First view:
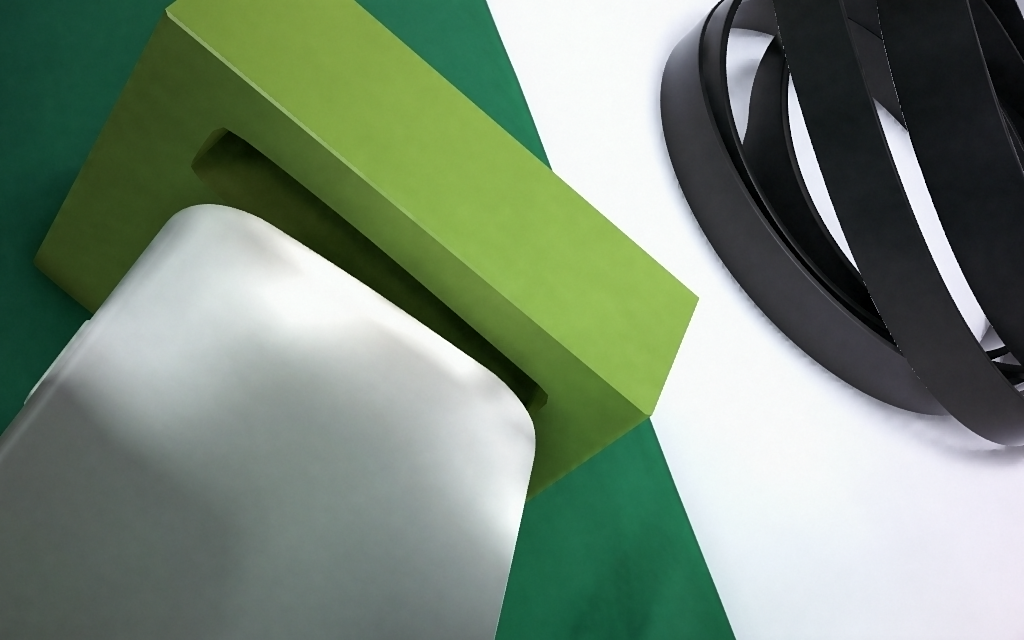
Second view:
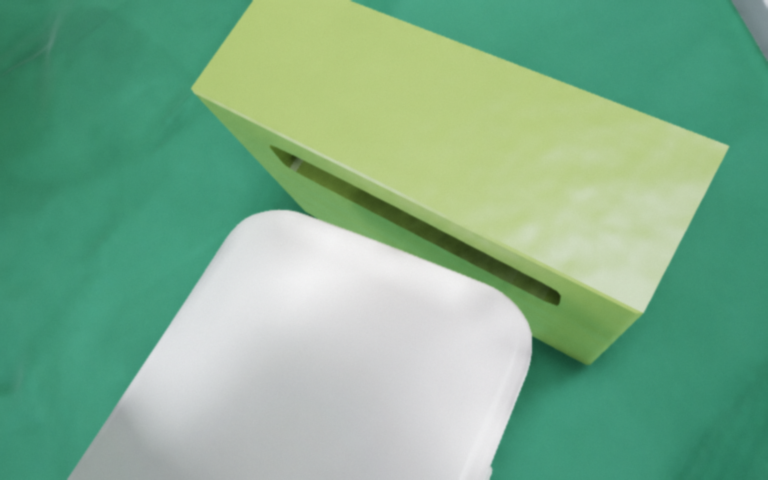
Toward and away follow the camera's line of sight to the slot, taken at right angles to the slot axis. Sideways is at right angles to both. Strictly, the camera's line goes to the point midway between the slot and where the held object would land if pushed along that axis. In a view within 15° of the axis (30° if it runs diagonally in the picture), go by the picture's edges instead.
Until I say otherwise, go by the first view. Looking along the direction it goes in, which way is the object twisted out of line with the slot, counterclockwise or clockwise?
It's twisted 2° counterclockwise out of line.
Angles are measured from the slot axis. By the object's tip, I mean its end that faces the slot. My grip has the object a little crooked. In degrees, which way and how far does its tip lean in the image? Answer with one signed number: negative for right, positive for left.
8°
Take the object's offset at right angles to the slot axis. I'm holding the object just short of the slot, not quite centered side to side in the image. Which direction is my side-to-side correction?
Leftward.
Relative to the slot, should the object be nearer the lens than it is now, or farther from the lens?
Farther
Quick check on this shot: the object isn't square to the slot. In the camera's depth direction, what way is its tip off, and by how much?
Away from the camera, 10°
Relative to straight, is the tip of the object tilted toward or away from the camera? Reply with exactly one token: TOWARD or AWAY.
AWAY
